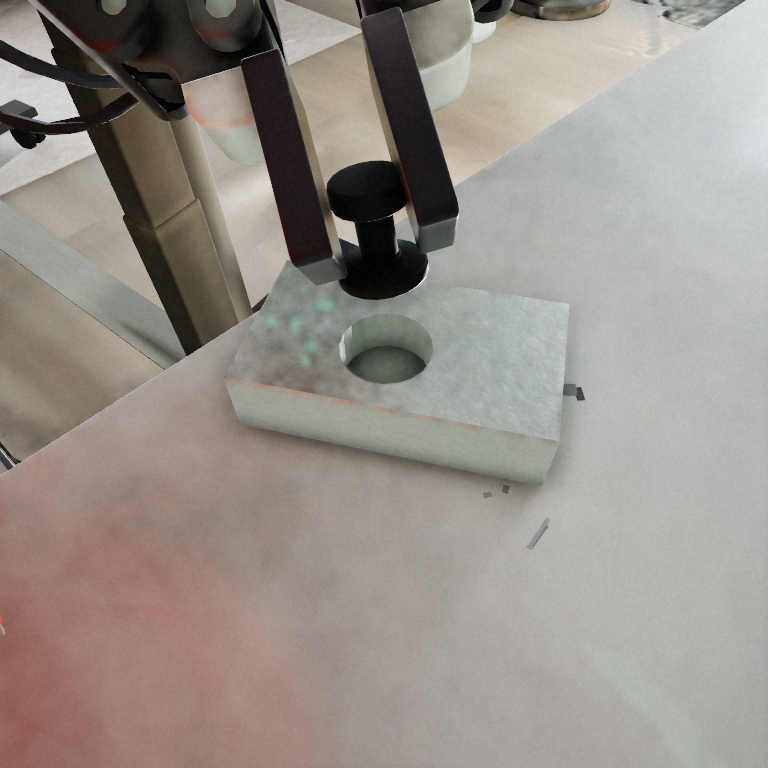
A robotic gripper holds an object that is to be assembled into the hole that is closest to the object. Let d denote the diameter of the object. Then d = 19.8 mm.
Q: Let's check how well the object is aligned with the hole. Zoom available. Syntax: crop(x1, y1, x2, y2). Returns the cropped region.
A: crop(180, 160, 530, 510)
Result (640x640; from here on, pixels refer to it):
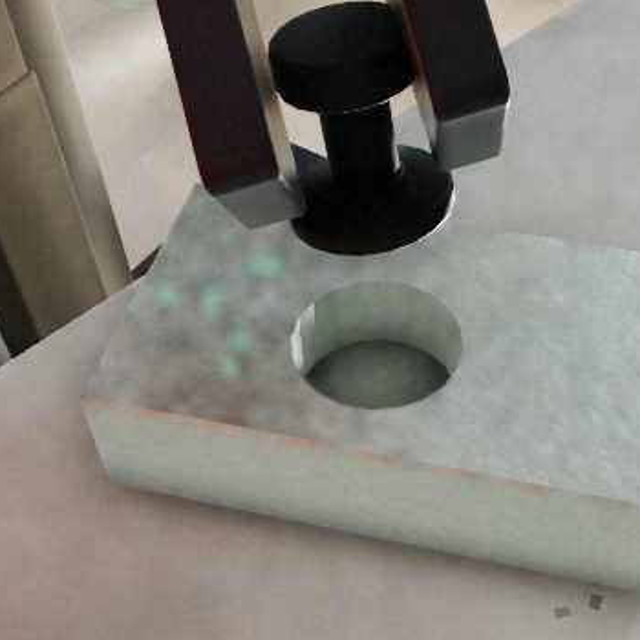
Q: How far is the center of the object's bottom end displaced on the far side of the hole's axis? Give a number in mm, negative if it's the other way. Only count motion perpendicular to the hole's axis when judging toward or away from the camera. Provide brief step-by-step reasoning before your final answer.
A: Lower end at [372, 209], hole at [376, 342]
Gap along the axis ≈ 24.1 mm
Pushed straight in, it lands at [374, 344]
Its miss has a component of 2.5 px towards the camera
Scale that way ≈ 5.49 px/mm
Offset = 2.5 / 5.49 = 0.5 mm
Answer: -0.5
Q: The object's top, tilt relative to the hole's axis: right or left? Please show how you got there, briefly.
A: Lower end at [372, 209]
20 mm back along its center line: [343, 50]
If it were straight, that would be at [369, 62]
The difference has a component of 25.8 px left
At about 9.55 px/mm, that's 25.8 / 9.55 = 2.7 mm
Its top leans asin(2.7 / 20) = 8° that way, so its lower end points right
Answer: left
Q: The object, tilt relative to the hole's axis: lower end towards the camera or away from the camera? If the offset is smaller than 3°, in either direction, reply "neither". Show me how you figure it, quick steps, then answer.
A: If it were straight, the object would be seen about 49° from end-on
It's seen about 57° from end-on
Its top leans 57 - 49 = 8° away from the camera, so its lower end points towards the camera
Answer: towards
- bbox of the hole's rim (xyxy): [291, 280, 463, 409]
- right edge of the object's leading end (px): [456, 198]
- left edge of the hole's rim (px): [290, 343]
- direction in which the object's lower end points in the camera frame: [0.15, 0.71, 0.69]
